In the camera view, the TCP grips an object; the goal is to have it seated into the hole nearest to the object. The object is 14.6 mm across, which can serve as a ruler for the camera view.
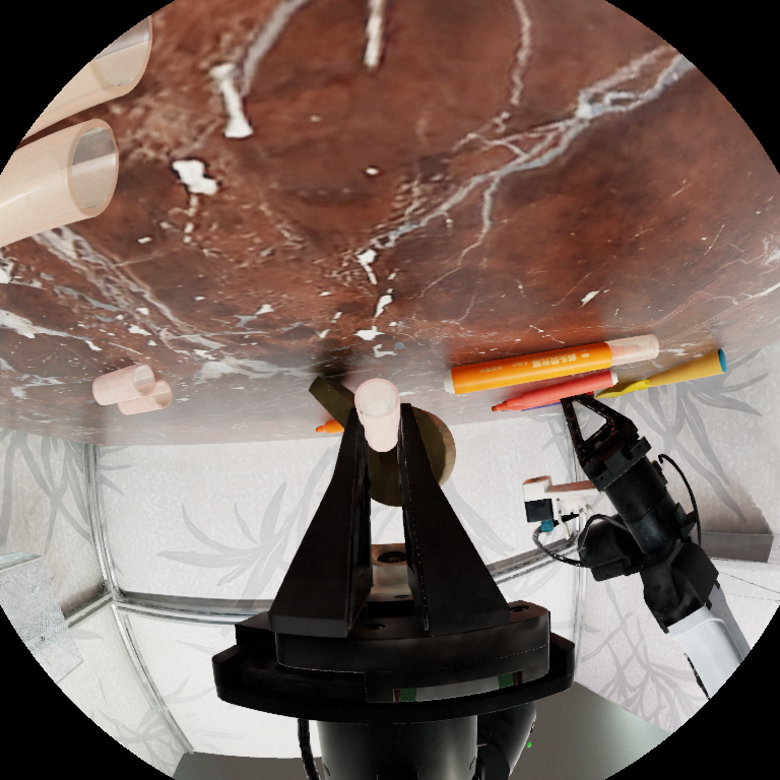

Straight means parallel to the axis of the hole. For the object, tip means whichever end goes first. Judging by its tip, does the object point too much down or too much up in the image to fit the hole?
down
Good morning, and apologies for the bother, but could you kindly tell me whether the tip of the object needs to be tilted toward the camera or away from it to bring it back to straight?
Toward
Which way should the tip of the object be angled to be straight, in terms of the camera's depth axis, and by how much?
Toward the camera, 21°
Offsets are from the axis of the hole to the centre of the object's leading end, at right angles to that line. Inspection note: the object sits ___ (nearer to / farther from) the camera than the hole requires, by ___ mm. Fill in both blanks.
Farther from, 1.5 mm
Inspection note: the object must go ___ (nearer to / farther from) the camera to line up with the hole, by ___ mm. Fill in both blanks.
Nearer to, 1.5 mm
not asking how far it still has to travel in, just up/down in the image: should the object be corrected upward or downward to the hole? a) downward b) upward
a
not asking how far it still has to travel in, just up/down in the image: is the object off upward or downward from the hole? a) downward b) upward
b
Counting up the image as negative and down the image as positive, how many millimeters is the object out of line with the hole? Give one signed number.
-8.8 mm
